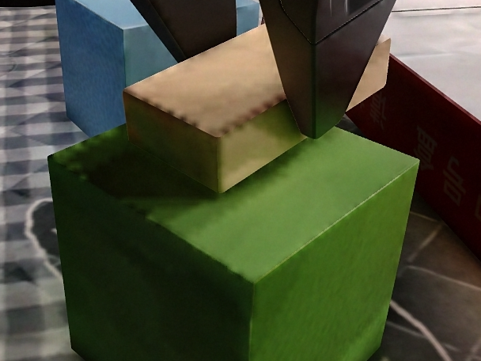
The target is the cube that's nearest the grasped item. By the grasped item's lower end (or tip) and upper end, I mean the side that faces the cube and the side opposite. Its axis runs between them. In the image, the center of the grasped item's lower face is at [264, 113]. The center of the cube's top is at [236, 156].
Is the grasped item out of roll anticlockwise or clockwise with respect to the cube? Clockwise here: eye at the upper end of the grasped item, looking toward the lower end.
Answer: Clockwise

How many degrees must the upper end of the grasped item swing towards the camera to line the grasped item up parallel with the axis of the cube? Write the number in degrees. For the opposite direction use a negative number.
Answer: -4

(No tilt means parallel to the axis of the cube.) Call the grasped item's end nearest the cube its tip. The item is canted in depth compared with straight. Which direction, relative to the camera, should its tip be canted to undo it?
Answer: Toward the camera

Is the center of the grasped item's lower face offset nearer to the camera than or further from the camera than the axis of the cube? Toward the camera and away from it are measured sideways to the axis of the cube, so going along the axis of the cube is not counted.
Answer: Further

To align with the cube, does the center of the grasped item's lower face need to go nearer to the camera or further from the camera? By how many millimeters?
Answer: Nearer, 14 mm

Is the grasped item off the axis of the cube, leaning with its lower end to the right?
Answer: Yes

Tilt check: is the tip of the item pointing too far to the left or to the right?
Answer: right

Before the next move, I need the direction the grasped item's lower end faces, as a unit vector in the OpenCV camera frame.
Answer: [0.03, 0.83, 0.56]

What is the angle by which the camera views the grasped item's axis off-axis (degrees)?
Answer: 59°

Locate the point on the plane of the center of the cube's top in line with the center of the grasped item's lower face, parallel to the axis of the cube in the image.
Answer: [263, 129]

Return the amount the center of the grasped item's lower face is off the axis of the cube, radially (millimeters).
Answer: 15 mm
